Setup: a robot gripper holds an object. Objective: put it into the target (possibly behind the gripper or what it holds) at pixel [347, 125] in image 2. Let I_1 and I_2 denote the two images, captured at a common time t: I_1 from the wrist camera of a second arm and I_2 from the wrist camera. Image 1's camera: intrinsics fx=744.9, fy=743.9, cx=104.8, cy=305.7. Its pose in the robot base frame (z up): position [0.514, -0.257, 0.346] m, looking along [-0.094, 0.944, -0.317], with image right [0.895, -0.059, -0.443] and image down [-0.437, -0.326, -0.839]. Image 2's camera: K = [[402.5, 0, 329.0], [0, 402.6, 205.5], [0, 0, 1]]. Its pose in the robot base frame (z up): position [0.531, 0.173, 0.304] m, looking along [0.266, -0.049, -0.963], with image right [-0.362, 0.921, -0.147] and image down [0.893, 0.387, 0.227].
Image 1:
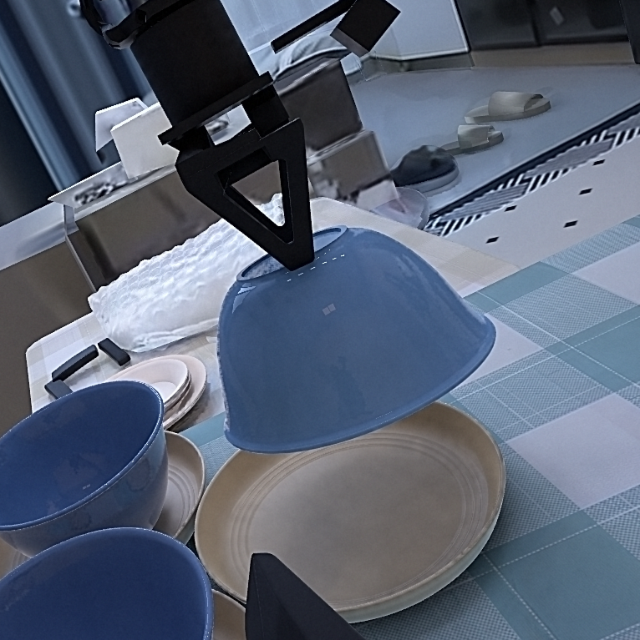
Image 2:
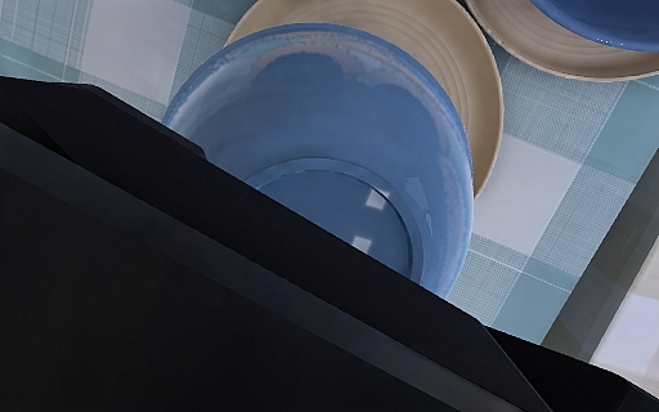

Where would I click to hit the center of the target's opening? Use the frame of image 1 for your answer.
x=335, y=487
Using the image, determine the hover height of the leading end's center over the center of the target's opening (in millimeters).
67.0 mm
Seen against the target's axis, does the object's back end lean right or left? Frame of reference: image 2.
right
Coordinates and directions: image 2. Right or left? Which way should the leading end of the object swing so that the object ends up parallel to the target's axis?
right
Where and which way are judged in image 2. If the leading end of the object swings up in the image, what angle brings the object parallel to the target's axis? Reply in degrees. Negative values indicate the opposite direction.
-3.2
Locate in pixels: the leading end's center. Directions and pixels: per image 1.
x=351, y=378
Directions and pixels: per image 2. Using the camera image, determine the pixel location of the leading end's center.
x=314, y=196
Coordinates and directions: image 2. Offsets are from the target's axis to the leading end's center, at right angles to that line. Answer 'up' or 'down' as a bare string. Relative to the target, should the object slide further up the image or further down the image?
up
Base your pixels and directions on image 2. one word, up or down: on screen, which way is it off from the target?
down
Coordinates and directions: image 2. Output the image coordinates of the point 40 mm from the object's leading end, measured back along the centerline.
x=314, y=219
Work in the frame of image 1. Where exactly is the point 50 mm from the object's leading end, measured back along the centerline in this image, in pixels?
x=316, y=307
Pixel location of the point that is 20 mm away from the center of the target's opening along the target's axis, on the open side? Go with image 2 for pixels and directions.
x=344, y=126
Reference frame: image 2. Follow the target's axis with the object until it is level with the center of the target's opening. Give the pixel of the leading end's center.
x=331, y=176
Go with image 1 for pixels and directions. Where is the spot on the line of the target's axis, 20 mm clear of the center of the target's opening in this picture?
x=324, y=463
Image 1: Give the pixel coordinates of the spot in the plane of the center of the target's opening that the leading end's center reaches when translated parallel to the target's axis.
x=386, y=462
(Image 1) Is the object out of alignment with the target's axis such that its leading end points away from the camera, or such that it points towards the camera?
towards
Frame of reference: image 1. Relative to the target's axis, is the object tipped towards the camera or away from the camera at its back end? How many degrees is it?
away, 11.1°
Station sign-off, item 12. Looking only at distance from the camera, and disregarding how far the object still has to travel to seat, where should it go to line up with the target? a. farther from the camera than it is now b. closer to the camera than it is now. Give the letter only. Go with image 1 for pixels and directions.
b
